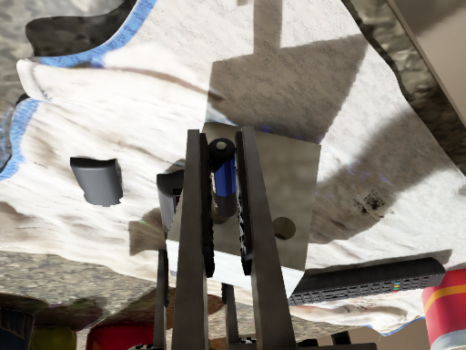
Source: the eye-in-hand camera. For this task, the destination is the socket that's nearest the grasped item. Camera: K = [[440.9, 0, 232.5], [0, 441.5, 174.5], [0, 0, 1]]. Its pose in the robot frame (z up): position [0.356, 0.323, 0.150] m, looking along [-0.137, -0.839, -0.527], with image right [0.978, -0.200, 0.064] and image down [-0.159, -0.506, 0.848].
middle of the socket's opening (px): (217, 213)
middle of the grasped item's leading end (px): (226, 208)
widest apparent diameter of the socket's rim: 25 px
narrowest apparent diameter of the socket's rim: 22 px
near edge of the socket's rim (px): (216, 224)
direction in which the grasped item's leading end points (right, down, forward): [0.03, 0.58, 0.81]
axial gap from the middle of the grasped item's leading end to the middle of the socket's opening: 6.9 mm
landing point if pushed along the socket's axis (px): (225, 215)
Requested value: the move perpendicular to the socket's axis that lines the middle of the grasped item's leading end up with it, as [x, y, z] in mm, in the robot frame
[-3.1, 0.9, -1.5]
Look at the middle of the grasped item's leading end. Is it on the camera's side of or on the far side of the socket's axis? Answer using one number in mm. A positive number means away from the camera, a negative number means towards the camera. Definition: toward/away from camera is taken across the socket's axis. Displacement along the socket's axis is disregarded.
-1.0
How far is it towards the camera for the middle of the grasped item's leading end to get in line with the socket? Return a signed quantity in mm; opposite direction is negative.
-1.0
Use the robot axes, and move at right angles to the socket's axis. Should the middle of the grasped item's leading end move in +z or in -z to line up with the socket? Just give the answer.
-z
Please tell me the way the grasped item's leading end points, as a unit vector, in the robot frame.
[-0.18, -0.98, 0.07]
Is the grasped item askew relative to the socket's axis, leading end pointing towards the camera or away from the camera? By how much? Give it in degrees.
towards, 3°
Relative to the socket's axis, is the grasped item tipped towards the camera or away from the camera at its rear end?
away
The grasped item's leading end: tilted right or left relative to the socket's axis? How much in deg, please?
right, 6°
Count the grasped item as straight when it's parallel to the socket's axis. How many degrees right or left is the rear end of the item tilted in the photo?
6° left.
